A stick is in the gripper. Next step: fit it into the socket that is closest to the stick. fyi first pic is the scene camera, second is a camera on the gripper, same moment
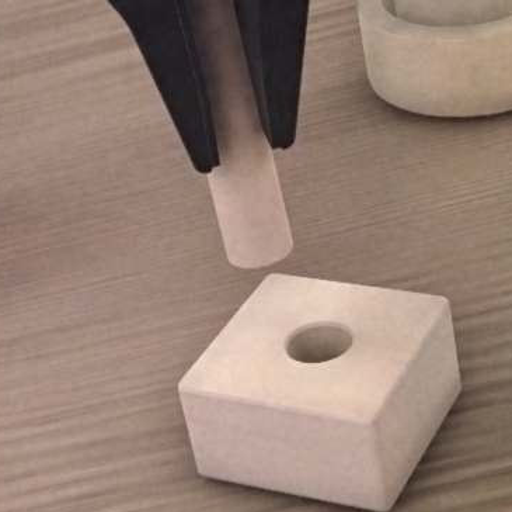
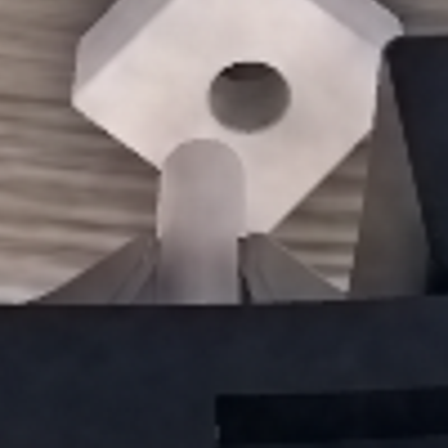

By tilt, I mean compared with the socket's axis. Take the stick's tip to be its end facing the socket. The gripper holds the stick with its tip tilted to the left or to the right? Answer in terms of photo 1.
The tip is tilted to the right.
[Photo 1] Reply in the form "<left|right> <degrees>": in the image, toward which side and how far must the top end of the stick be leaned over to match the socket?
right 2
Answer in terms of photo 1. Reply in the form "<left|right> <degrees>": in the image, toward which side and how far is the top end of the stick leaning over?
left 2
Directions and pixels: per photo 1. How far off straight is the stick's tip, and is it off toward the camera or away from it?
6°, toward the camera
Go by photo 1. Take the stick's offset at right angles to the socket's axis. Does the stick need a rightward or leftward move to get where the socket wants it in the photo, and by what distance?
Rightward, 5 mm
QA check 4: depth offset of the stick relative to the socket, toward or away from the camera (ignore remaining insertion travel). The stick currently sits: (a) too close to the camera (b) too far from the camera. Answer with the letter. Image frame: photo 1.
a
